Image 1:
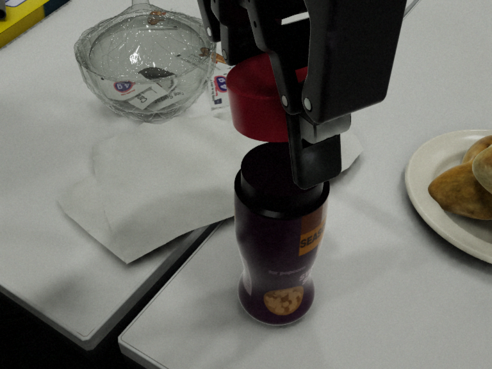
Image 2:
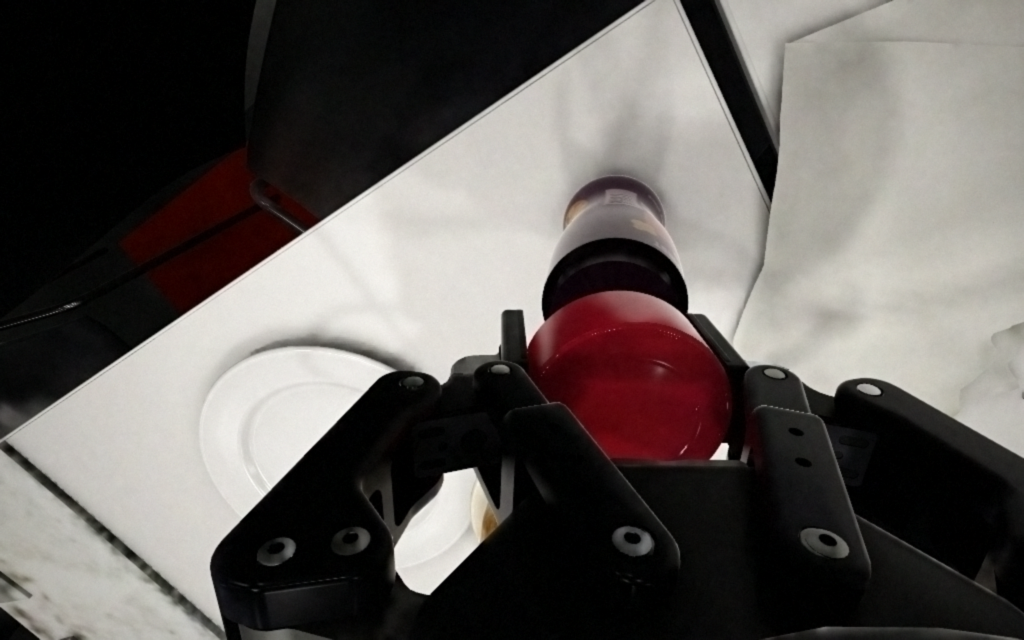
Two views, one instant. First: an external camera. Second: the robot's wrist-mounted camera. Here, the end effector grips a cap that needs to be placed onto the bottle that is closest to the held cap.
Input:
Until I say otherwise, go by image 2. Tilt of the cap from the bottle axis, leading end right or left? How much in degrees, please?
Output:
10.0° left

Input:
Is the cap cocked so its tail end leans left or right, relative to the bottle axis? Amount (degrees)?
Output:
10.0° right

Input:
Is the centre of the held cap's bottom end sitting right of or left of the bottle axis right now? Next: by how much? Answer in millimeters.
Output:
0 mm

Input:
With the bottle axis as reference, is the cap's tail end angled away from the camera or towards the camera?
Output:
towards

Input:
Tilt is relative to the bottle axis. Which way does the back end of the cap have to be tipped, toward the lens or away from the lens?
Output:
Away from the lens

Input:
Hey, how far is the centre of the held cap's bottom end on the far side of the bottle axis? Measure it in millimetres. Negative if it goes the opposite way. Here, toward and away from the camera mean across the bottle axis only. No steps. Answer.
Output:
0

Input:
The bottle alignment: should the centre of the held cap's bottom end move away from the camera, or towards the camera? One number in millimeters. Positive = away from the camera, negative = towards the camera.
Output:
0
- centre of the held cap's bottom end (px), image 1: (286, 114)
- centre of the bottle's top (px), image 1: (282, 167)
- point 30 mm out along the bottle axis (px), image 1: (285, 117)
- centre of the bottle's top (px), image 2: (613, 321)
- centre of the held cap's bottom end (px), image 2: (612, 375)
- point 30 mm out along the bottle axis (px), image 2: (613, 370)
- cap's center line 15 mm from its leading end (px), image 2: (622, 405)
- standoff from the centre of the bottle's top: 32 mm
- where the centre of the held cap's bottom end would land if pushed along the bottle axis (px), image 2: (612, 322)
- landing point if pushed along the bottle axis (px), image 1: (283, 167)
